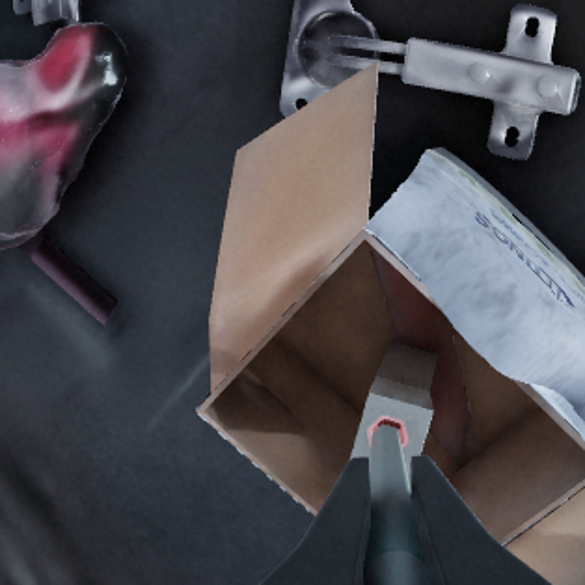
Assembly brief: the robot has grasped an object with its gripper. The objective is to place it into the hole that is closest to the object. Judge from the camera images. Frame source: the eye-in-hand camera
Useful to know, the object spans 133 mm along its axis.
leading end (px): x=385, y=438
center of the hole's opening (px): x=387, y=436
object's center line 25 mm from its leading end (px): x=387, y=453
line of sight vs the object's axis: 9°
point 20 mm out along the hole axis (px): x=385, y=449
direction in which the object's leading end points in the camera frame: [0.02, 0.04, 1.00]
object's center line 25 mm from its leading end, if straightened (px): x=382, y=457
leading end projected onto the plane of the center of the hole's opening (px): x=387, y=428

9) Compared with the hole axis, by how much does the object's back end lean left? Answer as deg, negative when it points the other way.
-3

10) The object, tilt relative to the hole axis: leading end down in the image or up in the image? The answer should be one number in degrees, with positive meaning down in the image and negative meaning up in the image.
2

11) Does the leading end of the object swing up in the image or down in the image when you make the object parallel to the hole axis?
up

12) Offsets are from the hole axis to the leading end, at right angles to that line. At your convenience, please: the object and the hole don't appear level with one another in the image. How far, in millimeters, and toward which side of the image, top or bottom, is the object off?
Toward the top, 2.4 mm
